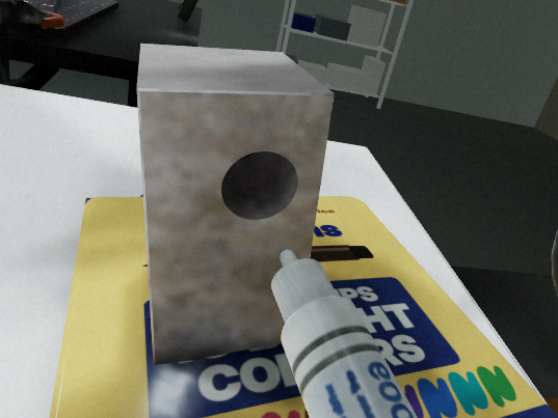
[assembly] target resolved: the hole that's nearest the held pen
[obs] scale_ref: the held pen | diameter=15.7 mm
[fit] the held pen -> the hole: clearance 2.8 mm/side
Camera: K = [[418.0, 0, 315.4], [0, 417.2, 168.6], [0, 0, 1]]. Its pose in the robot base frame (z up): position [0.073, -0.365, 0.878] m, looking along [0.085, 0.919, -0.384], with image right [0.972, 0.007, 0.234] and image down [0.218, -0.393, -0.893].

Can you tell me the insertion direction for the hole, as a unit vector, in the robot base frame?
[-0.35, 0.94, 0.00]
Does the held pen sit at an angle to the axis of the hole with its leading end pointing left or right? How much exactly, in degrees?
Left, 1°
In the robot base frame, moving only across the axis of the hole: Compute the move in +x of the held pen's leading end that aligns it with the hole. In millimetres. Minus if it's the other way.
-0.7
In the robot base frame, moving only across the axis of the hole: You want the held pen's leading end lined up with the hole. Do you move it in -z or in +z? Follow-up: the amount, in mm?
+z, 3.4 mm
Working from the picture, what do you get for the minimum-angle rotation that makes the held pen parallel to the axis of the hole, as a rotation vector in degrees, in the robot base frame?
[-7, -3, -6]
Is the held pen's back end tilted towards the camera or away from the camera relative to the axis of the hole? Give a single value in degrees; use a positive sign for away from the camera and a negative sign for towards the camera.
9
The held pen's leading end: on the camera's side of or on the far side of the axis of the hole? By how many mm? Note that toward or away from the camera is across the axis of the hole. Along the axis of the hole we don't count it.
Far side, 3.3 mm
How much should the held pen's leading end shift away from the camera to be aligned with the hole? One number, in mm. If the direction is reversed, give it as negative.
-3.3
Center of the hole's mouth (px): x=260, y=186
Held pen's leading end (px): x=285, y=251
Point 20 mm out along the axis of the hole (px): x=279, y=227
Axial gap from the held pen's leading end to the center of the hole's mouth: 24.7 mm
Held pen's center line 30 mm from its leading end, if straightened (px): x=332, y=359
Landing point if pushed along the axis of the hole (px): x=261, y=197
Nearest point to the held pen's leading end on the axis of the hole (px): x=285, y=239
